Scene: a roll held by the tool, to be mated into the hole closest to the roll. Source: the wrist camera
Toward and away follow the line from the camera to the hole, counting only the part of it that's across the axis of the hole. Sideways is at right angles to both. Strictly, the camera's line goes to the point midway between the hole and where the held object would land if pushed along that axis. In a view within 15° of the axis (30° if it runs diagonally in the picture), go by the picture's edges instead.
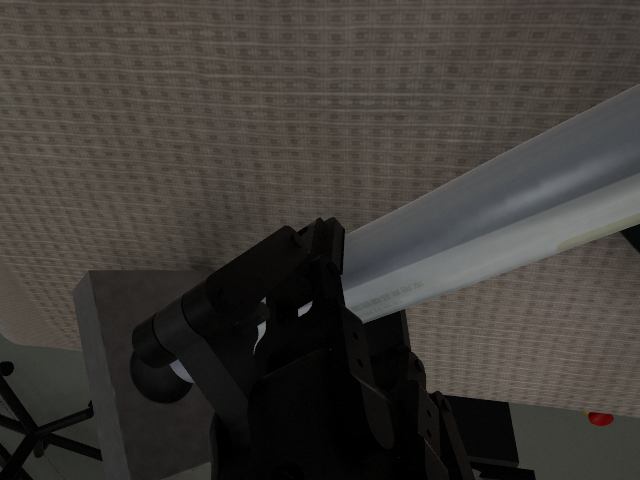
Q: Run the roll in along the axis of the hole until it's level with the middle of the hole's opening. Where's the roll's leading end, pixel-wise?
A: (177, 361)

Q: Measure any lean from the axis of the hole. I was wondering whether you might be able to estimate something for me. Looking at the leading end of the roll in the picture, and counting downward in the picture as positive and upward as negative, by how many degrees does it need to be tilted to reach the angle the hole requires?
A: +10°

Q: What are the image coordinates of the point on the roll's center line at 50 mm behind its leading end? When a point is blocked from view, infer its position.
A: (253, 323)

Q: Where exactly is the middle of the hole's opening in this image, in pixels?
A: (163, 368)

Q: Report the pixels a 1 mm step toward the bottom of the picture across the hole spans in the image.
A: 1.8

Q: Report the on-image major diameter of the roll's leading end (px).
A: 68 px

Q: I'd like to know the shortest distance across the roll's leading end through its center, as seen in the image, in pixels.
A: 55 px

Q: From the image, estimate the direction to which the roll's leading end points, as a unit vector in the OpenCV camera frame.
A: [-0.75, 0.39, 0.54]

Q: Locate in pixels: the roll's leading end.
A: (193, 349)

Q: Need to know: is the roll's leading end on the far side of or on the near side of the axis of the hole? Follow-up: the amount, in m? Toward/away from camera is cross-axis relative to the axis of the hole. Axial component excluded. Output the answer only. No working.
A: far side, 0.0099 m

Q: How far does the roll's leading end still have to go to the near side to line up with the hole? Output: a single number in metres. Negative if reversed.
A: 0.0099
